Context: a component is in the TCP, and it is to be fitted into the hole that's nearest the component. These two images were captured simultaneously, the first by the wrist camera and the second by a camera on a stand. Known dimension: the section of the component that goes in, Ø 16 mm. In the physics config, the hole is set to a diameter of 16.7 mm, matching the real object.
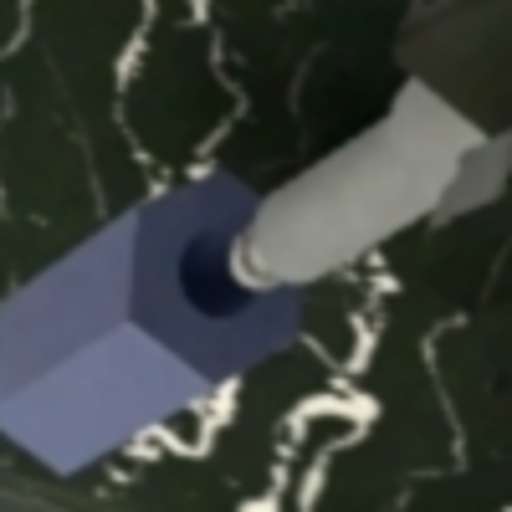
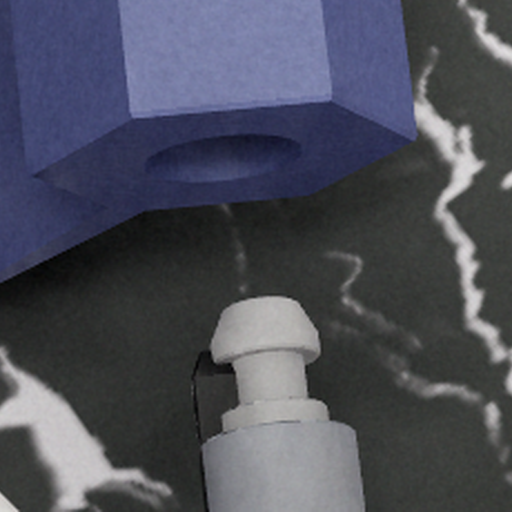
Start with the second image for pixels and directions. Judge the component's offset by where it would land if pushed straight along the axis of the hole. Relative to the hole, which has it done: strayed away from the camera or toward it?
toward

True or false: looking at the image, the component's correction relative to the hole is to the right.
False

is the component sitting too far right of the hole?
yes
